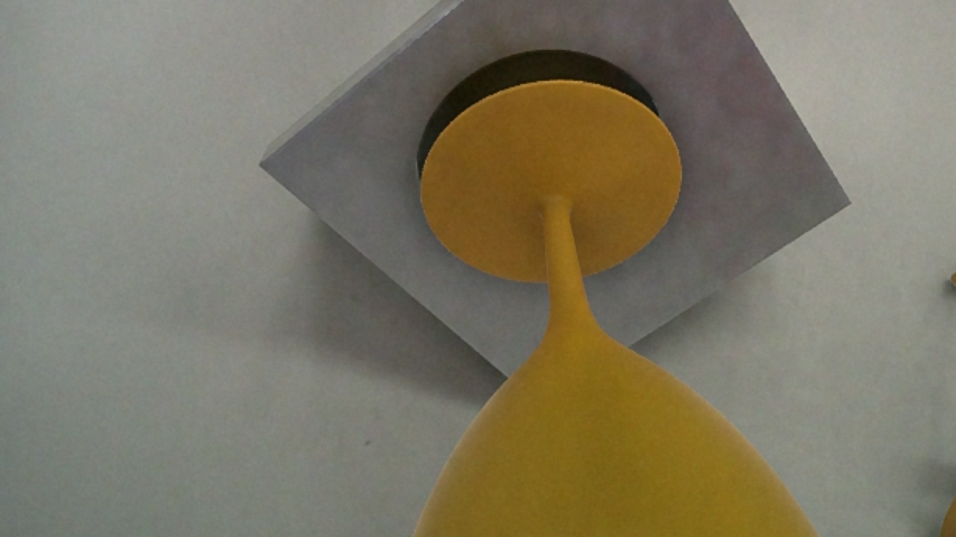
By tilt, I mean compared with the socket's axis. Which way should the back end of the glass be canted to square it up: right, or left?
It should be canted right.
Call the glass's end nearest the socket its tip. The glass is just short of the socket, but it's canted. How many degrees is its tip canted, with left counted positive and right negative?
-4.5°
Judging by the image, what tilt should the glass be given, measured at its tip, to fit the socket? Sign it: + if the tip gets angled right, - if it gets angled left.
-4.5°
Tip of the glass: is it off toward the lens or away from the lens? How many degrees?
Toward the lens, 10.3°
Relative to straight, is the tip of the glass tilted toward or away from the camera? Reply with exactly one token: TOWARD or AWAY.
TOWARD
